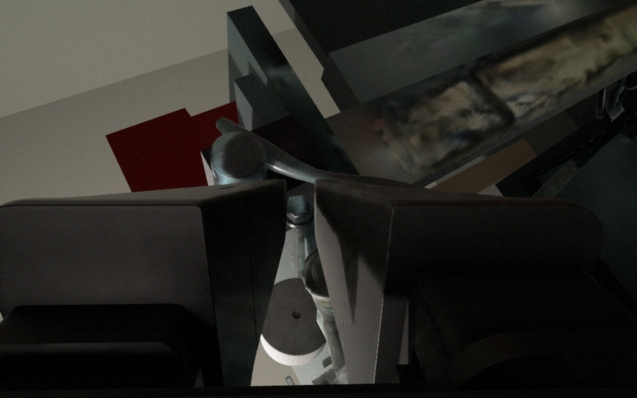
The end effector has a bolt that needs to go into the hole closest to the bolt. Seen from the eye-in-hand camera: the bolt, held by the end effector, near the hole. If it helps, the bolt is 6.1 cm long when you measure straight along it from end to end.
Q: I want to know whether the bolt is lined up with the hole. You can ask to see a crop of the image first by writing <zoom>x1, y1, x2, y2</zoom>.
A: <zoom>240, 230, 350, 340</zoom>
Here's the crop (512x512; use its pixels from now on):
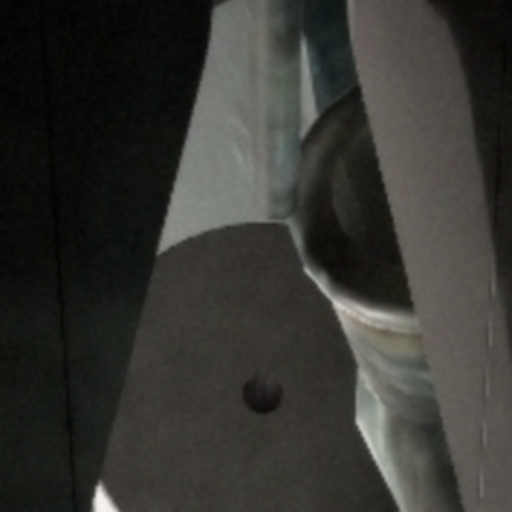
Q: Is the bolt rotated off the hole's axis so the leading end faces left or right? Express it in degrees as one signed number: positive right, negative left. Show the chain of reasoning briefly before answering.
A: Leading end at (276, 201)
30 mm back along its center line: (275, 71)
If it were straight, that would be at (295, 72)
The difference has a component of 19.7 px left
At about 12.31 px/mm, that's 19.7 / 12.31 = 1.6 mm
Its back end leans asin(1.6 / 30) = 3° that way, so its leading end points right
=> 3
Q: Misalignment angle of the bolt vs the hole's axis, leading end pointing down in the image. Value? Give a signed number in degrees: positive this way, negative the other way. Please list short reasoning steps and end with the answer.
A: Leading end at (276, 201)
30 mm back along its center line: (275, 71)
If it were straight, that would be at (295, 72)
The difference has a component of 0.5 px up in the image
At about 11.31 px/mm, that's 0.5 / 11.31 = 0.0 mm
Its back end leans asin(0.0 / 30) = 0° that way
=> 0
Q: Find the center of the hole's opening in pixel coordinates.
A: (262, 394)
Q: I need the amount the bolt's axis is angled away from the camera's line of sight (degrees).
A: 20°
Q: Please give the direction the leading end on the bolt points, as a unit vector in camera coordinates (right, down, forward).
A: [-0.04, 0.52, 0.86]
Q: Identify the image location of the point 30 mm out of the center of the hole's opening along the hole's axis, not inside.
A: (273, 325)
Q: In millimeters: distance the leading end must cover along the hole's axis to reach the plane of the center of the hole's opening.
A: Unclear when looking along the axis: roughly 61 to 87 mm. A look from the side would settle it.
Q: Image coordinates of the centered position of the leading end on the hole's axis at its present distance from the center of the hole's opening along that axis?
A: (294, 199)
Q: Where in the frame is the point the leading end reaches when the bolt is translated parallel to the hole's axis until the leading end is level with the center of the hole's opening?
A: (249, 396)
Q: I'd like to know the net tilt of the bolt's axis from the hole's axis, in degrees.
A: 3°
